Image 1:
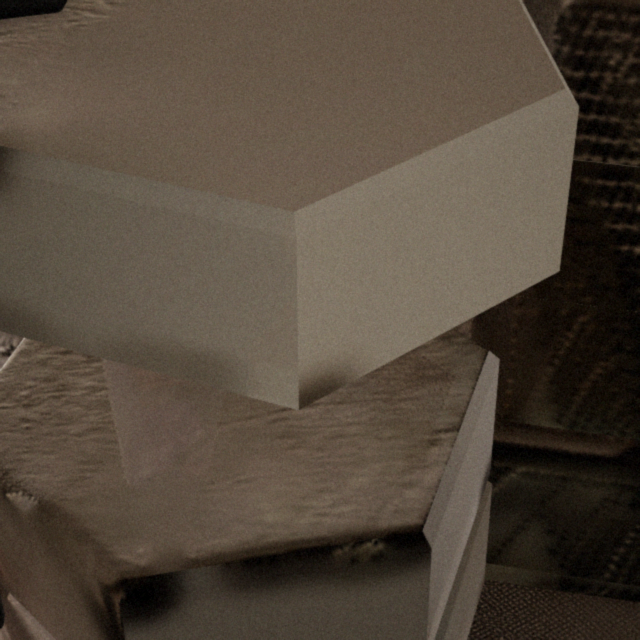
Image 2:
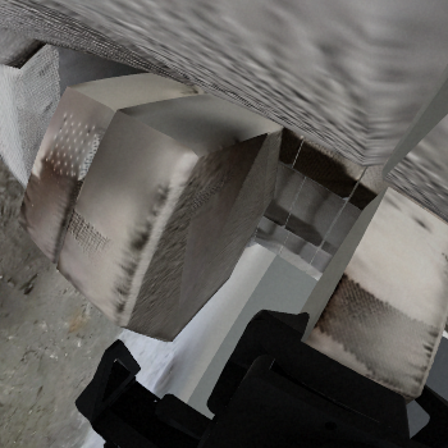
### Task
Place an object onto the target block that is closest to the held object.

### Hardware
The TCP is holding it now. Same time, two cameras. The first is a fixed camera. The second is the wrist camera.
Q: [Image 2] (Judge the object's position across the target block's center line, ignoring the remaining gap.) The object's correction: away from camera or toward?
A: Toward the camera.
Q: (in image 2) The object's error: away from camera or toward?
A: Away from the camera.
